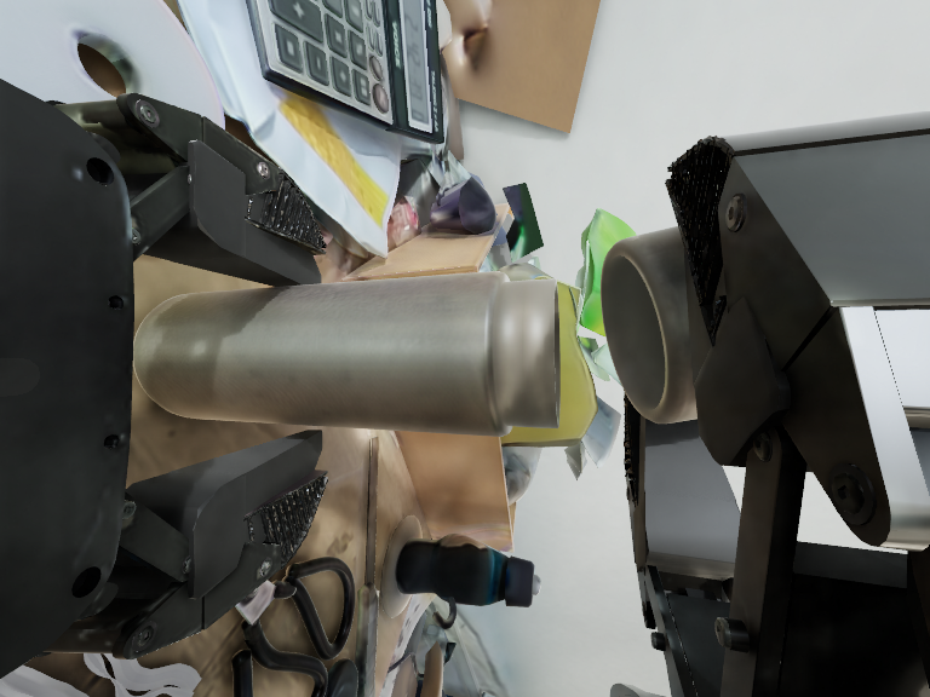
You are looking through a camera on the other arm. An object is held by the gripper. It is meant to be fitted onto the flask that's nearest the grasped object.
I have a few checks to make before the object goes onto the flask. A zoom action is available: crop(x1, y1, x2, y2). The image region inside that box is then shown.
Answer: crop(470, 170, 780, 480)
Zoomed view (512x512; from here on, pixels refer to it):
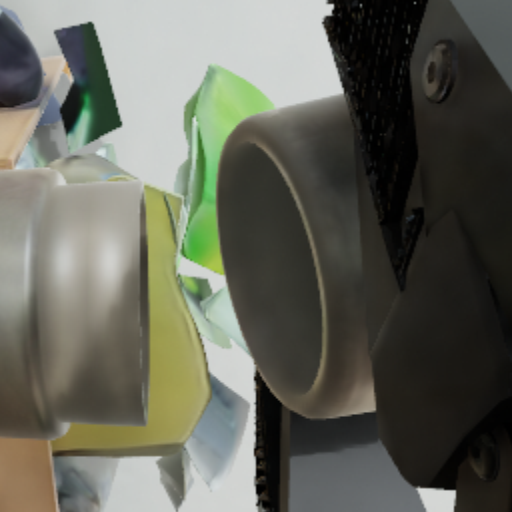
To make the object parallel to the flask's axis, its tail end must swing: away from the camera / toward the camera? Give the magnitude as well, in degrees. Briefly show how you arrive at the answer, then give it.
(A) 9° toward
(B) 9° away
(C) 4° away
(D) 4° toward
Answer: If it were straight, the object would be seen about 98° from end-on
It's seen about 107° from end-on
Its tail end leans 107 - 98 = 9° away from the camera, so its leading end points toward the camera
So: A
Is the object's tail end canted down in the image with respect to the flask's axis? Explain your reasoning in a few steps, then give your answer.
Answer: Leading end at (261, 269)
10 mm back along its center line: (312, 259)
If it were straight, that would be at (316, 268)
The difference has a component of 8.9 px up in the image
At about 4.96 px/mm, that's 8.9 / 4.96 = 1.8 mm
Its tail end leans asin(1.8 / 10) = 10° that way, so its leading end points down in the image
So: no
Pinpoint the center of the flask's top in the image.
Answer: (145, 305)
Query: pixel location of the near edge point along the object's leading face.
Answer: (325, 256)
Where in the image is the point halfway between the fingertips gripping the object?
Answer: (329, 161)
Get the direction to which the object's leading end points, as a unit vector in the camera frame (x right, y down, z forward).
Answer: [-0.97, 0.20, 0.12]
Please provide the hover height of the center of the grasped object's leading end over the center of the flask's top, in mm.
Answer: 23.3 mm
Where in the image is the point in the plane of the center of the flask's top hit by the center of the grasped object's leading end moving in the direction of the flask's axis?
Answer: (144, 272)
